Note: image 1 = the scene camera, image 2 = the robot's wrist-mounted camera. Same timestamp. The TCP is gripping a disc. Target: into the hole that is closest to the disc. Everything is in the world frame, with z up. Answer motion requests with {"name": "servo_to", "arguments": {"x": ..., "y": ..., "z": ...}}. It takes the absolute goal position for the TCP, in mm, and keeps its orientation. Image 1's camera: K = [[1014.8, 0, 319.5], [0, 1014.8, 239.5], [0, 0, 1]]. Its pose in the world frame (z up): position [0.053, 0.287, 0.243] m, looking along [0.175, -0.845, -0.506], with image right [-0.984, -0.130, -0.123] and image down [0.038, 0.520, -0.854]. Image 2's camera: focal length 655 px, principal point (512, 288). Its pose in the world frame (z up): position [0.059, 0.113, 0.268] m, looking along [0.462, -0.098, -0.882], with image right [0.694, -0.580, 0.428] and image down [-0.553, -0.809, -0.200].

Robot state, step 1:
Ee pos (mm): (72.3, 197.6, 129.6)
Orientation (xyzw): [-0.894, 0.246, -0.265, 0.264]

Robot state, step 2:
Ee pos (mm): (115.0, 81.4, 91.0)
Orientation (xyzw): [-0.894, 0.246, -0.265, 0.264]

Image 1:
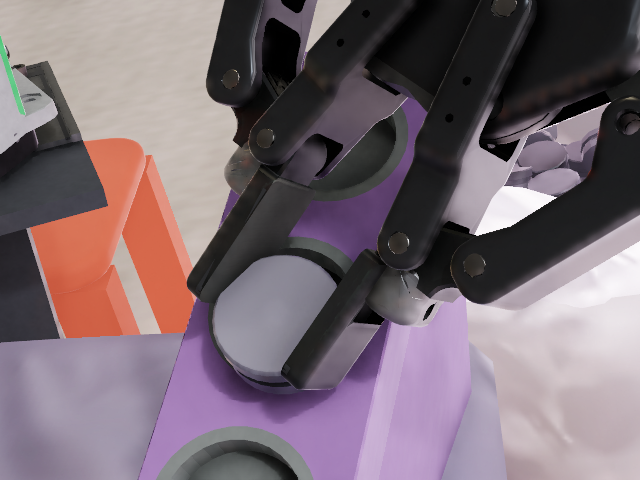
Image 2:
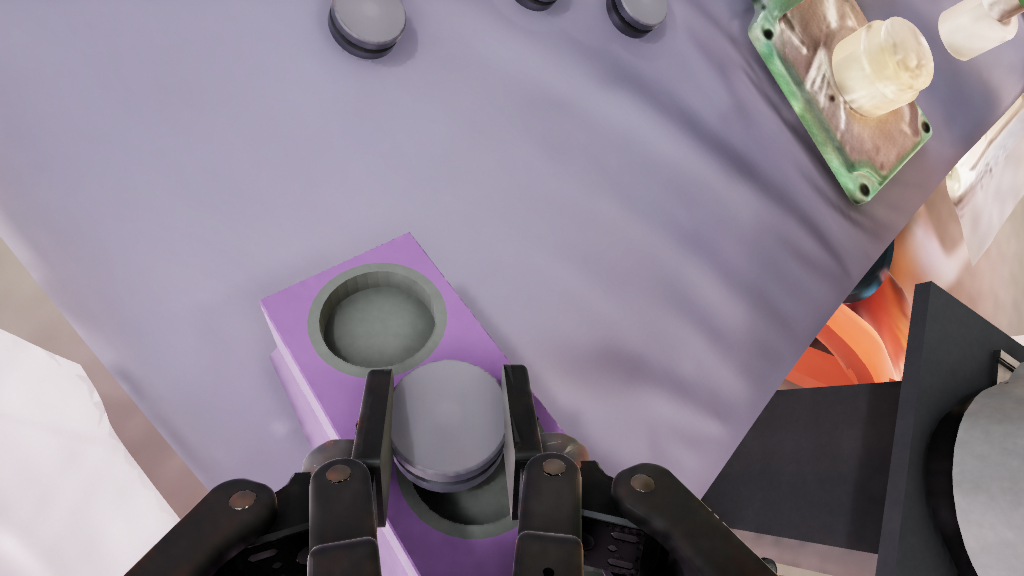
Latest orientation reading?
[-0.894, 0.246, -0.265, 0.264]
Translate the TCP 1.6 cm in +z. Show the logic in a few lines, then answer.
Now at (115.0, 81.4, 91.0)
Move by (0.0, 0.0, 16.0)
x: 115.0 + 0.0 = 115.0
y: 81.4 + 0.0 = 81.4
z: 91.0 + 16.0 = 107.0
So: {"name": "servo_to", "arguments": {"x": 115.0, "y": 81.4, "z": 107.0}}
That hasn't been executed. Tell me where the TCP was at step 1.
(72.3, 197.6, 129.6)
